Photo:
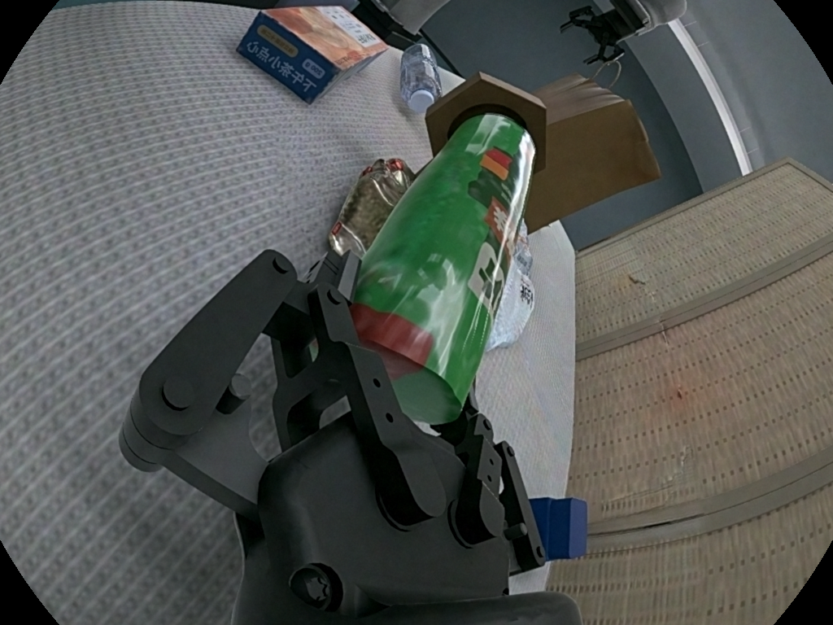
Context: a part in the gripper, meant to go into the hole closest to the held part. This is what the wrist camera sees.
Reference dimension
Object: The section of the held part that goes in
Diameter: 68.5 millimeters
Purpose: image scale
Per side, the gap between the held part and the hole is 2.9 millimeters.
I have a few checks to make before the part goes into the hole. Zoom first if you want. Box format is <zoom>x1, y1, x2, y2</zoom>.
<zoom>260, 10, 760, 510</zoom>
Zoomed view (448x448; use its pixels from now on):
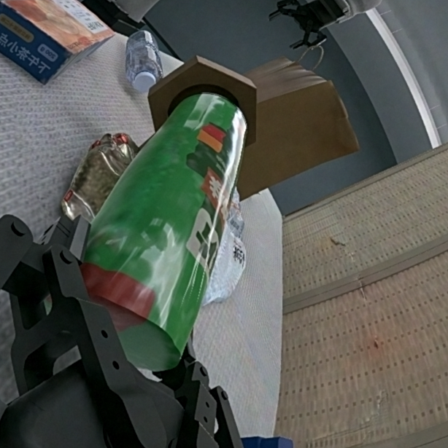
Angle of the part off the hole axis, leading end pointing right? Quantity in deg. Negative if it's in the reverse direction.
16
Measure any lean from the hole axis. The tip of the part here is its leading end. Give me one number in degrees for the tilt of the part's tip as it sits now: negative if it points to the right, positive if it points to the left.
-16°
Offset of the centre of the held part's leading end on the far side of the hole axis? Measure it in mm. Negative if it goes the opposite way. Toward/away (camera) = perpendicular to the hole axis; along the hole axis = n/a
-3
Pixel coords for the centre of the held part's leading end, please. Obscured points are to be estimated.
(208, 128)
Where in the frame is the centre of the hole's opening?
(205, 118)
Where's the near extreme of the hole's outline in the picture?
(197, 84)
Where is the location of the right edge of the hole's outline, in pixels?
(242, 113)
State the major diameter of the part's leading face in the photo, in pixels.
77 px
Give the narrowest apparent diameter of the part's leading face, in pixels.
66 px
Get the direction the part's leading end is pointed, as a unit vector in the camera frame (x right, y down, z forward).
[0.37, -0.76, 0.53]
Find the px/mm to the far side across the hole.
0.9
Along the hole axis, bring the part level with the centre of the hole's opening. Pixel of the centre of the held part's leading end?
(205, 115)
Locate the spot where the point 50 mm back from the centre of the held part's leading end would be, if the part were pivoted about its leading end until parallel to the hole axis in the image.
(214, 157)
